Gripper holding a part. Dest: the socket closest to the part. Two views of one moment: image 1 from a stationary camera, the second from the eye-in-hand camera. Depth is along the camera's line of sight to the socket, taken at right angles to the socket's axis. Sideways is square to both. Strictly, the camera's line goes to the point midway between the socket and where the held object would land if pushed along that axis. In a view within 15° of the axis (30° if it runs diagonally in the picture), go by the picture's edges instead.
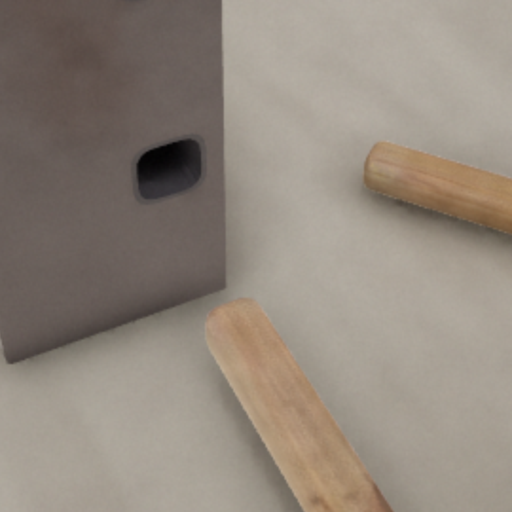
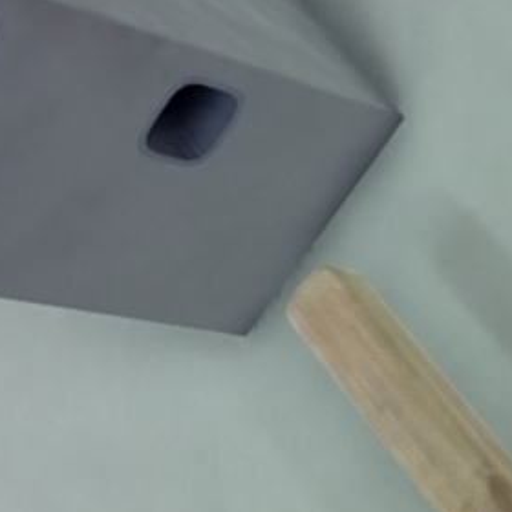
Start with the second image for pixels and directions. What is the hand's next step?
Move the part 4.8 mm nearer to the camera. Then guide it straight in.
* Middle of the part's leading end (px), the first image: (227, 315)
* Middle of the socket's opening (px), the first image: (169, 169)
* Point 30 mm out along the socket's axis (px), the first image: (267, 325)
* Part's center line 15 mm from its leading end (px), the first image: (282, 405)
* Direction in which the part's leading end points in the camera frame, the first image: [-0.47, -0.67, 0.57]
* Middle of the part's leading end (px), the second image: (317, 287)
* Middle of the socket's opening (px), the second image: (192, 122)
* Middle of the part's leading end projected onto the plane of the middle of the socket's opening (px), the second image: (209, 147)
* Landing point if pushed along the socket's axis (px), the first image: (156, 197)
